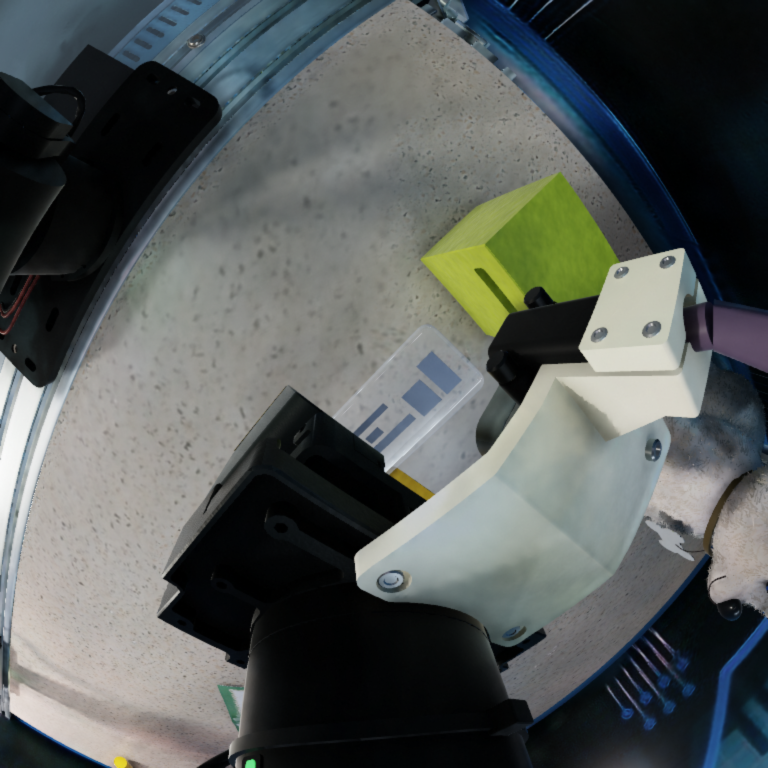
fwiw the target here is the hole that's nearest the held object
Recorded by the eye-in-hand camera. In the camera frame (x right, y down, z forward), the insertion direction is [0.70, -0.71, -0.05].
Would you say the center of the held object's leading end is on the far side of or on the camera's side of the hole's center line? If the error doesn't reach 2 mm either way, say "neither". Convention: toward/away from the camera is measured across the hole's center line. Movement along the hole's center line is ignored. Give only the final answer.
Camera's side
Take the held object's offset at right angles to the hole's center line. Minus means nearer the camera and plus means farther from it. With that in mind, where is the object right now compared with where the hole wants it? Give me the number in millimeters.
-5.9 mm
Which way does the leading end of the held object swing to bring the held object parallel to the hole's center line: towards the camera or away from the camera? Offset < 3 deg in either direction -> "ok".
Away
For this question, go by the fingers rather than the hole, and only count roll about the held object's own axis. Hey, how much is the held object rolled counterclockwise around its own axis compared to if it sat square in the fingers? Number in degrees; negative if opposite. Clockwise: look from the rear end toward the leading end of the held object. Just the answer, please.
0
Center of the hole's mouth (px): x=506, y=303
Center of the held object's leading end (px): x=459, y=350
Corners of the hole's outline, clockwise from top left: x=472, y=268, x=482, y=267, x=537, y=338, x=525, y=334
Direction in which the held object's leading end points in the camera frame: [0.68, -0.70, -0.23]
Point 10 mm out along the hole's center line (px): x=491, y=319
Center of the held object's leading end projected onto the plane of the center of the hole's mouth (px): x=508, y=299
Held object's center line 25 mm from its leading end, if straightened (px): x=415, y=394
